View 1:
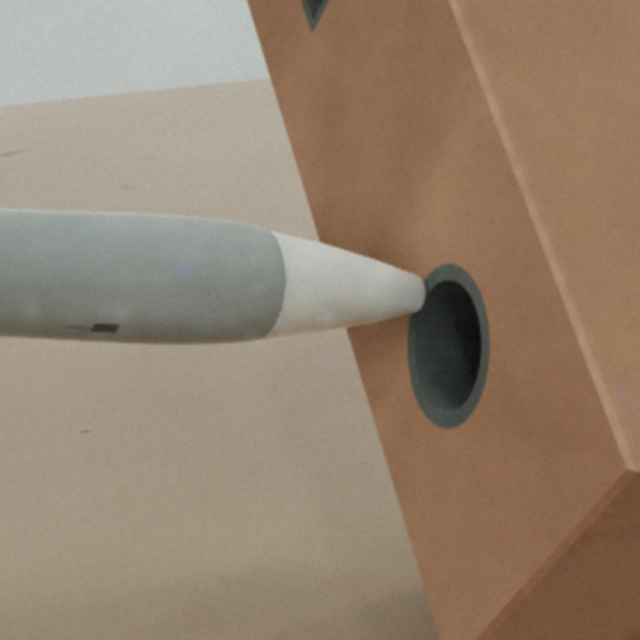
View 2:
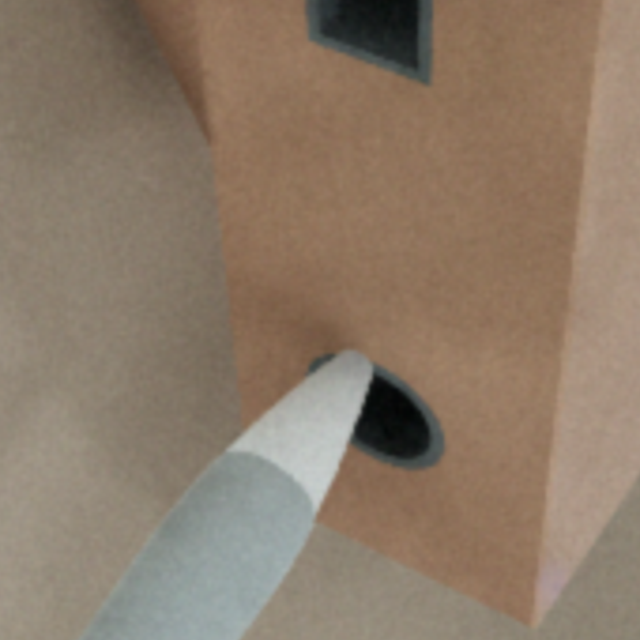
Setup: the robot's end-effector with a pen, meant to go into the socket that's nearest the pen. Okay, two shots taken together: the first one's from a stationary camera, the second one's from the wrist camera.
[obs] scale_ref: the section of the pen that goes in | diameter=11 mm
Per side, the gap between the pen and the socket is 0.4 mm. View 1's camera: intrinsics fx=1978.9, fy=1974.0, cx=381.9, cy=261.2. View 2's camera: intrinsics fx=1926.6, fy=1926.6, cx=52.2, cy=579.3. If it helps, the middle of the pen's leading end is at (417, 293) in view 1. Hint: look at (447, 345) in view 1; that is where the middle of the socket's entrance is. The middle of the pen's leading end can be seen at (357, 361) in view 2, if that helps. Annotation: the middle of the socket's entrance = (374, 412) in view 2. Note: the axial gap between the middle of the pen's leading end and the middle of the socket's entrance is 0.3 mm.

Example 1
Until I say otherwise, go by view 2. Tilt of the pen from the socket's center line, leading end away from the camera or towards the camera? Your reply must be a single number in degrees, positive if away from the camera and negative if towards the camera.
1

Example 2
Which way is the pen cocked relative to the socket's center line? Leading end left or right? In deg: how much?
Left, 2°

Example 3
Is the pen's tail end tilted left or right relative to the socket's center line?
Right

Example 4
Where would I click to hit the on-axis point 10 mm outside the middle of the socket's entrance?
(315, 491)

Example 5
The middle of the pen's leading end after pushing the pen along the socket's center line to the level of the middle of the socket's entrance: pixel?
(359, 359)

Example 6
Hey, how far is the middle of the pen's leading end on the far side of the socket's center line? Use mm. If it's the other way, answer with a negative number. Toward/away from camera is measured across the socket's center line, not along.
-5.7

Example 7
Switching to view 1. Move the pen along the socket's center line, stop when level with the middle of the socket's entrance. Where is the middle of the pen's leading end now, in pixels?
(419, 293)

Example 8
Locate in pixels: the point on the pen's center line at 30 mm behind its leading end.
(103, 277)

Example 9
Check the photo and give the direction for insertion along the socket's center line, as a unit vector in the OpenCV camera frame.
[0.89, 0.04, 0.46]

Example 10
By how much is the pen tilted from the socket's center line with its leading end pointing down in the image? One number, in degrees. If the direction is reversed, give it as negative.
1
